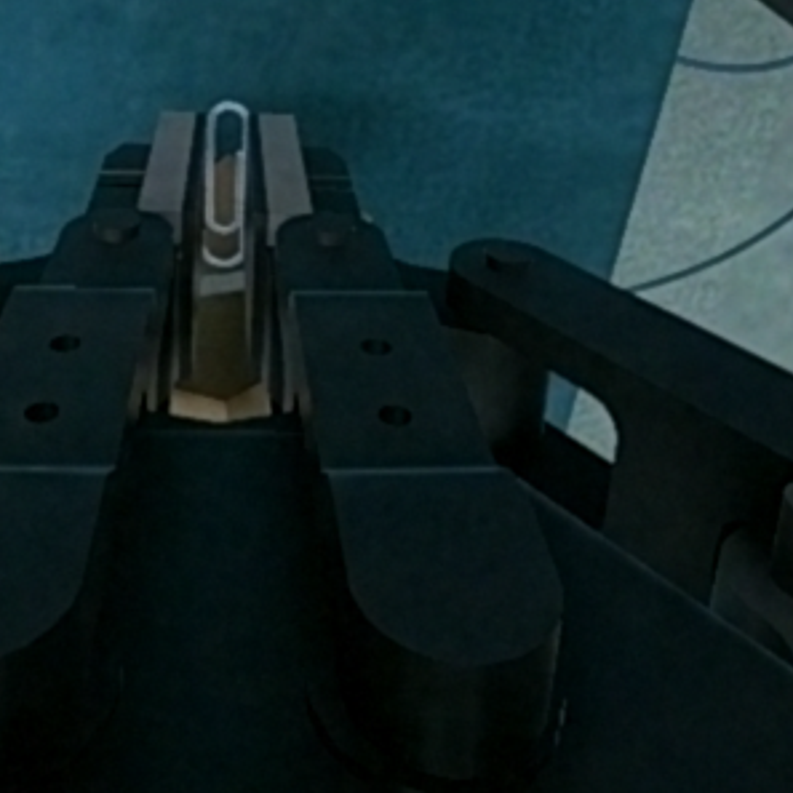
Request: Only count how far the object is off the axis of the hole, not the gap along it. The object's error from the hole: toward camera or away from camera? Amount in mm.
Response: Away from camera, 3.3 mm.

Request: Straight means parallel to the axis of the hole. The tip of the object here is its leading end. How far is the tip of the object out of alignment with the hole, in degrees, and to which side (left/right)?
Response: 11 degrees, left

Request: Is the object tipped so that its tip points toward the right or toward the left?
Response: Its tip points toward the left.
